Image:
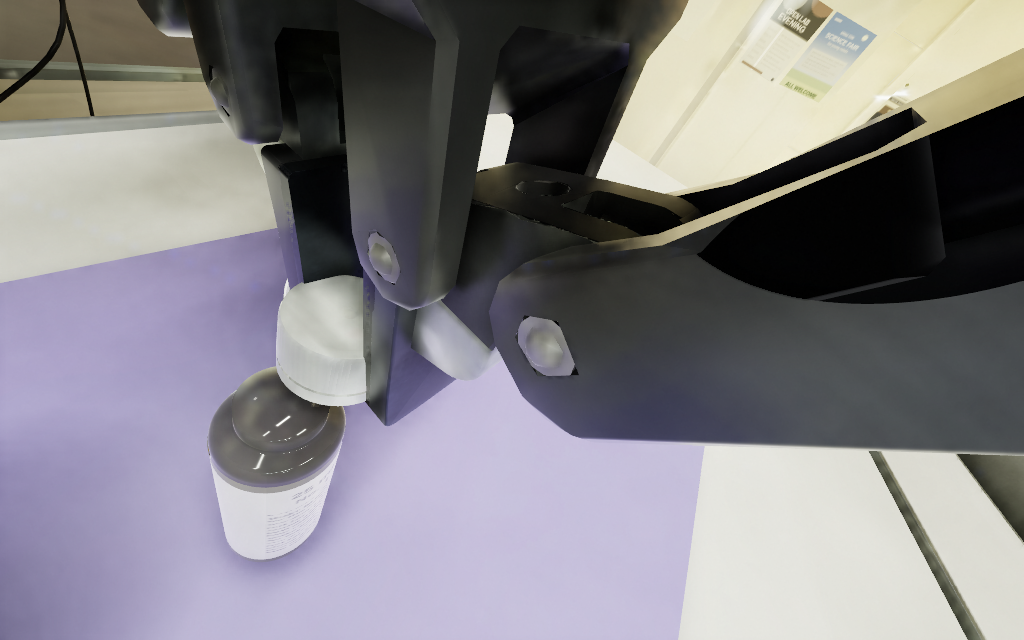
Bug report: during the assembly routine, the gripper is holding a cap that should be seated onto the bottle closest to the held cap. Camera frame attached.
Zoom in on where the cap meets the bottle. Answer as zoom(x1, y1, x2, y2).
zoom(200, 280, 480, 560)
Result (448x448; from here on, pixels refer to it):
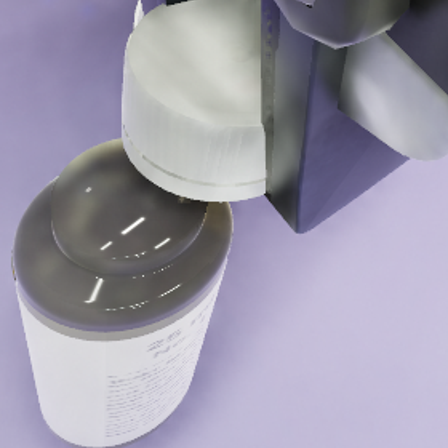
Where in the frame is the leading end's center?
x=225, y=127
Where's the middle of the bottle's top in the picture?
x=135, y=191
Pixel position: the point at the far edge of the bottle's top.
x=146, y=136
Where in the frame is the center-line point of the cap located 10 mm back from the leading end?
x=235, y=72
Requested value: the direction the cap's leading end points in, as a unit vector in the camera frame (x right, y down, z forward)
[-0.40, 0.69, 0.60]
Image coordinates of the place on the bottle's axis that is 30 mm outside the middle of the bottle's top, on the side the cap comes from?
x=148, y=8
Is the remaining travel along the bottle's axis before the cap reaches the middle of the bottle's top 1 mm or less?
no
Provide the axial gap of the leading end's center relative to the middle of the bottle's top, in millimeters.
6.9 mm
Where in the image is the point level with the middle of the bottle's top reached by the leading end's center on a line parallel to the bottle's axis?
x=218, y=159
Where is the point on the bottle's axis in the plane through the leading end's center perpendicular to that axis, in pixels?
x=137, y=158
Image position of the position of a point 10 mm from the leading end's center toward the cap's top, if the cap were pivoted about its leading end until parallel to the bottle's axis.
x=236, y=74
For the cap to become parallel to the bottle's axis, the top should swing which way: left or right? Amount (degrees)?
right, 1°
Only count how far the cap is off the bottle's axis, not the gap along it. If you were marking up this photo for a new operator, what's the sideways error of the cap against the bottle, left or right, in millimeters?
Right, 8.6 mm
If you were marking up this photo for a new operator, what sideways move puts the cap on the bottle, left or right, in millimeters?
Left, 8.6 mm
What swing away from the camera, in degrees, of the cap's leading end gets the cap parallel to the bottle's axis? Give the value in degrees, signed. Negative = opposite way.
2
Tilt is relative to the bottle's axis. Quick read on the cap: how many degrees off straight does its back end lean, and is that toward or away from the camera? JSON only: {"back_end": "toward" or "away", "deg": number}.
{"back_end": "away", "deg": 2}
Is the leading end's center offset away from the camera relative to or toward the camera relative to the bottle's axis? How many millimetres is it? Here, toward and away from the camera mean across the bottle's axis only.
away, 5.2 mm
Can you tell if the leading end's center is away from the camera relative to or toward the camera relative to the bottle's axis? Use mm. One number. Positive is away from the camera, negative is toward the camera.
5.2
